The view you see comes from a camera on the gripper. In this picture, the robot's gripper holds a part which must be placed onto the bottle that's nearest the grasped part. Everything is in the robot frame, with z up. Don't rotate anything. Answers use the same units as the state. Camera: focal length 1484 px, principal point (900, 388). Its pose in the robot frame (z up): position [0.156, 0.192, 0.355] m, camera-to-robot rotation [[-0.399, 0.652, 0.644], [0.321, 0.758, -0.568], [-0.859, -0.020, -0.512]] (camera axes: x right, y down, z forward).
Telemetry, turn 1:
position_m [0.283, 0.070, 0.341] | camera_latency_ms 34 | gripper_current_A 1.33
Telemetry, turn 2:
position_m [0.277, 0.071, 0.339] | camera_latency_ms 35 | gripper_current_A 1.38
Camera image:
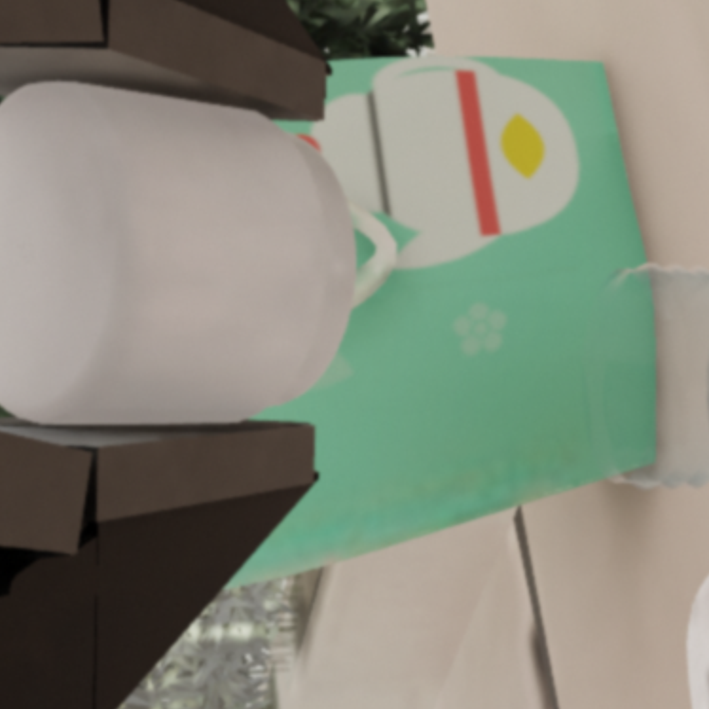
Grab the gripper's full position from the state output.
[0.277, 0.071, 0.339]

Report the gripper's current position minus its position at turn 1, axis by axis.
[-0.006, 0.001, -0.002]

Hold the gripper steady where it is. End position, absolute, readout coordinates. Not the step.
[0.277, 0.071, 0.339]

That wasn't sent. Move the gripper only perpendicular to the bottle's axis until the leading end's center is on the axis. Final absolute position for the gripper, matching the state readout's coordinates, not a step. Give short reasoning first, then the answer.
Now at [0.277, 0.071, 0.339]
Move by [0.006, 0.008, 0.000]
x: 0.277 + 0.006 = 0.283
y: 0.071 + 0.008 = 0.079
z: 0.339 + 0.000 = 0.339
Answer: [0.283, 0.079, 0.339]
